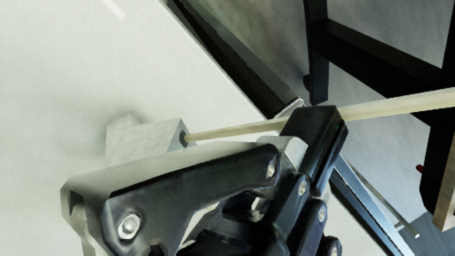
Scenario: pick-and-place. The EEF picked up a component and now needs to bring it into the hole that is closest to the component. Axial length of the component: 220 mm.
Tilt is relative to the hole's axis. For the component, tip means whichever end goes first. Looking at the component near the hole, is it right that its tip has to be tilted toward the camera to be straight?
Yes
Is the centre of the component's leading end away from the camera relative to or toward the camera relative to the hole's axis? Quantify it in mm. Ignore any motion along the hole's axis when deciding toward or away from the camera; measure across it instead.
toward, 0.2 mm
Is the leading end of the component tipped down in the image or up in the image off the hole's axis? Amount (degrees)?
0°
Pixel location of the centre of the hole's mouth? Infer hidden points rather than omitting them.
[183, 139]
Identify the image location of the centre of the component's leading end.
[187, 138]
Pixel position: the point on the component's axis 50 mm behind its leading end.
[249, 129]
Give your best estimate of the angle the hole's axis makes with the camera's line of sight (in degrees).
60°
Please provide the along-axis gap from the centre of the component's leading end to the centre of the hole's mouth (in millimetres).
2.4 mm
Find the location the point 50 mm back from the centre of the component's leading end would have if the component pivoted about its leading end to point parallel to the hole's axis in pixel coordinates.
[260, 127]
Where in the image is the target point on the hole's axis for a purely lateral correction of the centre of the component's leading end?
[187, 138]
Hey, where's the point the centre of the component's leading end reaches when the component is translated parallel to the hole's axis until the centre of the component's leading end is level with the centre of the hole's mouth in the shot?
[183, 139]
